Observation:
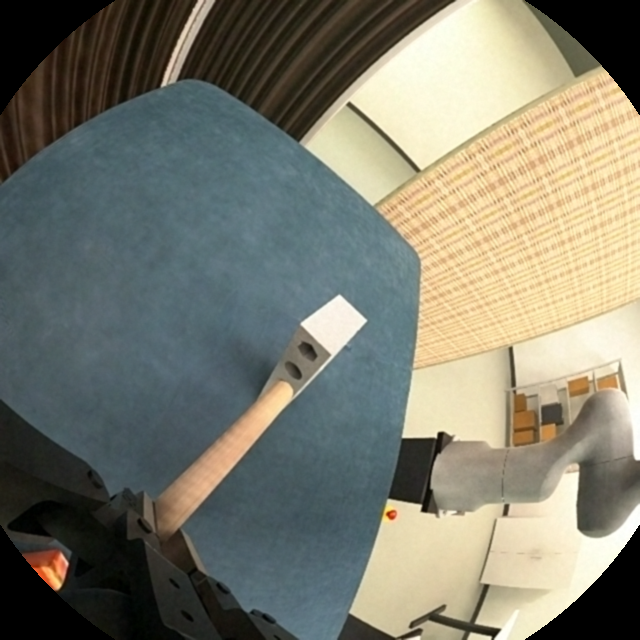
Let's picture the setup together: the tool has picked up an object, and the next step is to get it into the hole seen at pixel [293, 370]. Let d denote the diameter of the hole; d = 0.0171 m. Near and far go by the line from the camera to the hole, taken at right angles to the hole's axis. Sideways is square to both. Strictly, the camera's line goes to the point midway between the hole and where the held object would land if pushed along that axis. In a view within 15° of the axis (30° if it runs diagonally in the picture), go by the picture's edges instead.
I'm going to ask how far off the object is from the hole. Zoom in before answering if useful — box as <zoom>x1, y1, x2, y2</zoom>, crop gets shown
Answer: <zoom>190, 320, 350, 480</zoom>
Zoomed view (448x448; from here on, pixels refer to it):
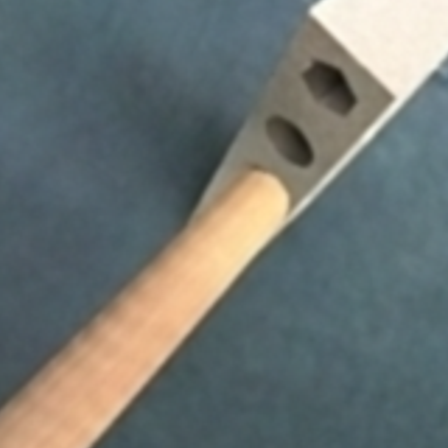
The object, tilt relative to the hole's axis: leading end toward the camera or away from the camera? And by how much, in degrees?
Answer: Away, 21°
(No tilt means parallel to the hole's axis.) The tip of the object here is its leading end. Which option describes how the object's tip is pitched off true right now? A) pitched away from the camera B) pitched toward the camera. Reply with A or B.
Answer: A
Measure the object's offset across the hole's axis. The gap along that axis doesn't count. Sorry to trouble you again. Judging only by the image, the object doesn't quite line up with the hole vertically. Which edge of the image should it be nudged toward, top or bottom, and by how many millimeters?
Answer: Top, 5.5 mm
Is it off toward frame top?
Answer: No
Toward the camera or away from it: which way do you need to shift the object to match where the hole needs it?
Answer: Away
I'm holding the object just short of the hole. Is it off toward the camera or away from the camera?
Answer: It's off toward the camera.
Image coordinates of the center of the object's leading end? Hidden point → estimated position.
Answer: [264, 193]
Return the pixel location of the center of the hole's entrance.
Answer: [289, 141]
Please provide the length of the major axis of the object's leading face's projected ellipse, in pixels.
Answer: 58 px
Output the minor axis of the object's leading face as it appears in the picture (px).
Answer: 41 px
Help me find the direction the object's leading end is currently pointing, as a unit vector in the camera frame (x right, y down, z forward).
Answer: [0.35, -0.31, 0.88]
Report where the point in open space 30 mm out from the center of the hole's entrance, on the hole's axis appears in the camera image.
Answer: [210, 210]
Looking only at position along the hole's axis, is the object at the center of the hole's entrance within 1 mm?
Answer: No
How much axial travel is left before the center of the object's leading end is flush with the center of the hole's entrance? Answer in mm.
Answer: 21.0 mm
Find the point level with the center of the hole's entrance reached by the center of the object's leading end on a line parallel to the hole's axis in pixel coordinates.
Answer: [319, 142]
